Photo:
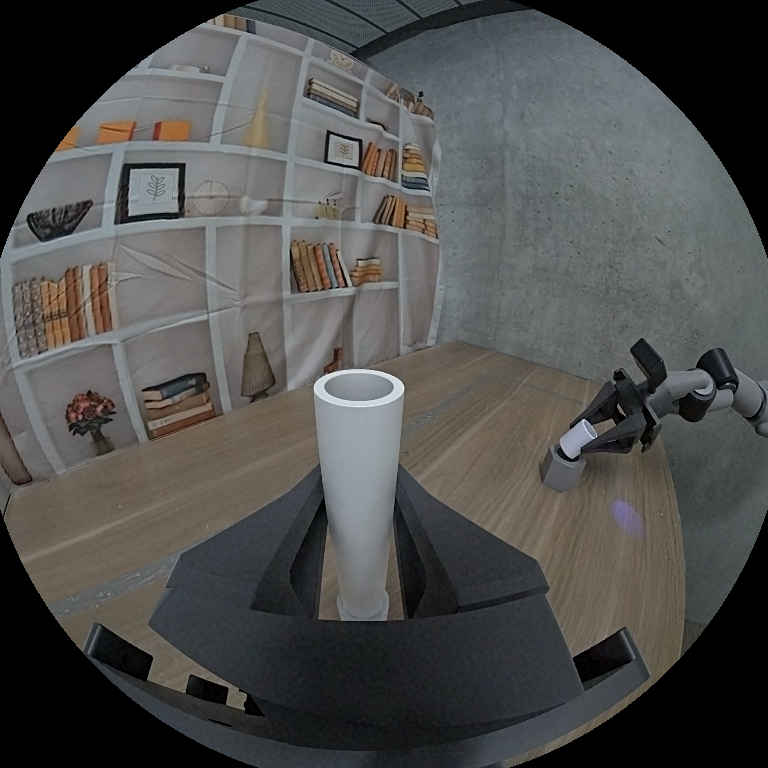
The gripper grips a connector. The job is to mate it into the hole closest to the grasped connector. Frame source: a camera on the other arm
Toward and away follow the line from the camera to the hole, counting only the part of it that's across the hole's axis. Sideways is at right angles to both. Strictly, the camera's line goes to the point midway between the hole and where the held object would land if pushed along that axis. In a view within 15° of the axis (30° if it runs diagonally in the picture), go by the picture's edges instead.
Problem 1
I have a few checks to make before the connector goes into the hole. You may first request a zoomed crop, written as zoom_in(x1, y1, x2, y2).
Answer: zoom_in(520, 410, 620, 510)
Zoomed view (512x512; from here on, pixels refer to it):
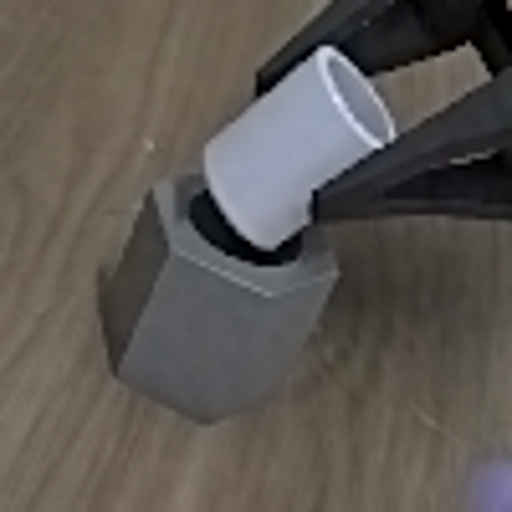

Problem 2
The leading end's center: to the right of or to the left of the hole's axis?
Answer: Left

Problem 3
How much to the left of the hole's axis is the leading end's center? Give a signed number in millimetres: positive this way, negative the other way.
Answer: 4.9

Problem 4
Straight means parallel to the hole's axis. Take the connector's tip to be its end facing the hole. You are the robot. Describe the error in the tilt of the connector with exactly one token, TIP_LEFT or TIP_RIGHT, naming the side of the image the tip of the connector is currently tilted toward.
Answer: TIP_LEFT

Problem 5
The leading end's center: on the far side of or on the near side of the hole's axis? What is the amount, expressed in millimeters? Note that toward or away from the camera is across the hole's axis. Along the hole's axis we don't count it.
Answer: Hard to tell from this view: somewhere between 9.0 mm to the near side and 3.0 mm to the far side. I'd look again from closer, or from another side.
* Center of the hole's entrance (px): (245, 226)
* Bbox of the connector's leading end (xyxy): [199, 144, 276, 250]
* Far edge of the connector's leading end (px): (248, 171)
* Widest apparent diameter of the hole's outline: 123 px
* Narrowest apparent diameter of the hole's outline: 66 px
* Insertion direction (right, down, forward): [-0.04, 0.92, 0.40]
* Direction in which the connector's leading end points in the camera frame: [-0.41, 0.66, 0.63]
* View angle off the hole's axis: 61°
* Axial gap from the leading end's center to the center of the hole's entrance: 10.9 mm
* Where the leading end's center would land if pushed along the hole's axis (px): (224, 231)
